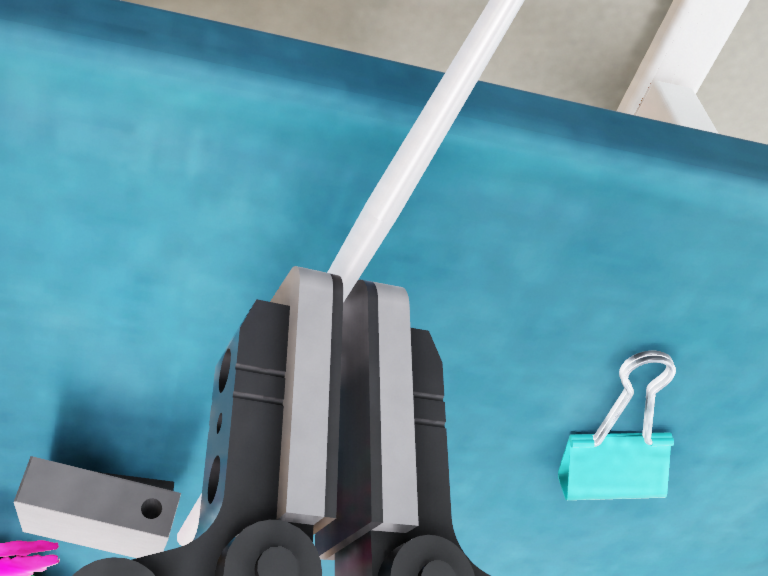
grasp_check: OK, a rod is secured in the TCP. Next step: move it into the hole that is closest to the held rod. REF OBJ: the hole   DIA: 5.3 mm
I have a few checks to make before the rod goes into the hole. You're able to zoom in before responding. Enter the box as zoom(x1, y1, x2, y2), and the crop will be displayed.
zoom(120, 466, 230, 576)
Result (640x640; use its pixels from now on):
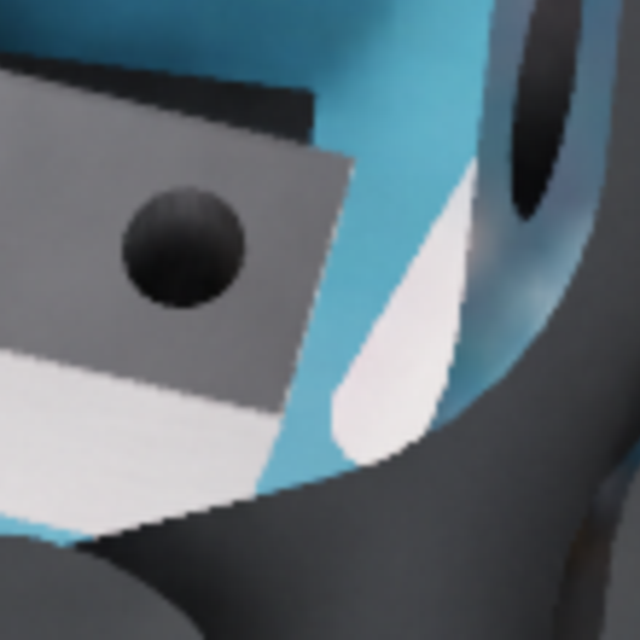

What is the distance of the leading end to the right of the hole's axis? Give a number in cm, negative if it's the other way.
0.76

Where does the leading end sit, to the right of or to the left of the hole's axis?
right

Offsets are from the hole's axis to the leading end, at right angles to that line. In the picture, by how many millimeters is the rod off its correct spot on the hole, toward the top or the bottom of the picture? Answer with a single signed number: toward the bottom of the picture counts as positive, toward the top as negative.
+11.5 mm

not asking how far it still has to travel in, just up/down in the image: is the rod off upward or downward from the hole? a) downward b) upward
a

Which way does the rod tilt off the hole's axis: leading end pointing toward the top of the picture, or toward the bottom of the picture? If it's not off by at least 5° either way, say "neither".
down

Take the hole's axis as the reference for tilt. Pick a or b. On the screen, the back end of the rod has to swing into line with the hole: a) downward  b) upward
a
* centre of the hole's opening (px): (184, 247)
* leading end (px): (382, 424)
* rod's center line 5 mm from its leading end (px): (412, 374)
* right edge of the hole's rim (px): (245, 251)
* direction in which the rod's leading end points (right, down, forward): [-0.39, 0.59, 0.71]
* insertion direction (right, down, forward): [-0.28, 0.42, 0.86]
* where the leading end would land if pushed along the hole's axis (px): (333, 524)
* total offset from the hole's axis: 1.38 cm
